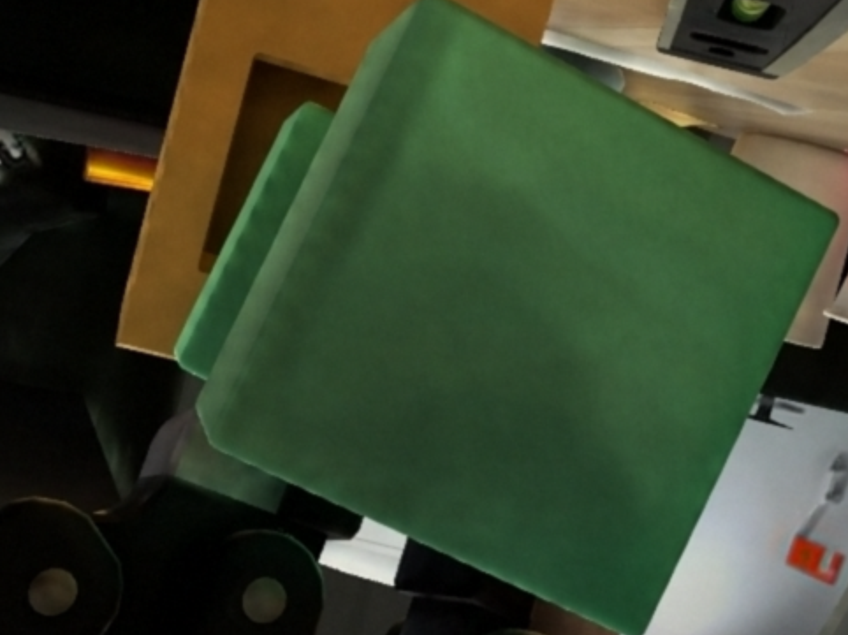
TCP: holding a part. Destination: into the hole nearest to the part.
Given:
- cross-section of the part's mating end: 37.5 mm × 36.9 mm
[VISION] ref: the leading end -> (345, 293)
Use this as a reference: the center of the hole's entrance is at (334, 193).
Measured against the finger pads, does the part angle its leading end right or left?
right

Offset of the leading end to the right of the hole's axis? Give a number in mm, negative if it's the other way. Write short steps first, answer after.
Leading end at (345, 293), hole at (334, 193)
Gap along the axis ≈ 35.2 mm
Pushed straight in, it lands at (311, 255)
Its miss has a component of 22.5 px left
Scale that way ≈ 5.68 px/mm
Offset = 22.5 / 5.68 = 4.0 mm
=> -4.0

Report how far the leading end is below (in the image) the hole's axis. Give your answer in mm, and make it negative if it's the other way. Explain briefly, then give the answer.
Leading end at (345, 293), hole at (334, 193)
Gap along the axis ≈ 35.2 mm
Pushed straight in, it lands at (311, 255)
Its miss has a component of 61.8 px toward the bottom of the picture
Scale that way ≈ 5.71 px/mm
Offset = 61.8 / 5.71 = 10.8 mm
=> 10.8

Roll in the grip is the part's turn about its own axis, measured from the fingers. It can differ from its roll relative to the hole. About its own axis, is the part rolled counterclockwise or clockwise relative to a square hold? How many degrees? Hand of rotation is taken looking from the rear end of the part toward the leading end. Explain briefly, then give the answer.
Across its leading end, its midline runs from (289, 408) to (401, 177)
Square in the fingers, that would run from (292, 410) to (398, 176)
So it's rolled about 2° clockwise
=> 2 deg clockwise

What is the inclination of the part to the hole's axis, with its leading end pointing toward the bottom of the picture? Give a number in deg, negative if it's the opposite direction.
9

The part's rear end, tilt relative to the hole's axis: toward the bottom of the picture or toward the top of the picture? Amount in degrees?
9 deg up

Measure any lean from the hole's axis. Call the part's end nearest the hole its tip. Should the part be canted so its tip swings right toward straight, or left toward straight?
Right

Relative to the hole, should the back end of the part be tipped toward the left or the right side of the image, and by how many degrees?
Toward the left side, 2 degrees

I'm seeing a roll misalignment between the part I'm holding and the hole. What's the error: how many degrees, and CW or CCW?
12° CW

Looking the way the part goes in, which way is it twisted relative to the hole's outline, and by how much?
Clockwise, 12°
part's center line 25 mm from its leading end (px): (387, 300)
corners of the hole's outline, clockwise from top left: (255, 50), (472, 114), (408, 325), (196, 271)
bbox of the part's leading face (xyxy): [171, 117, 513, 462]
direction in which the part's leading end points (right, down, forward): [-0.15, -0.06, 0.99]
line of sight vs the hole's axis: 11 deg
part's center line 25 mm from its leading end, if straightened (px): (381, 332)
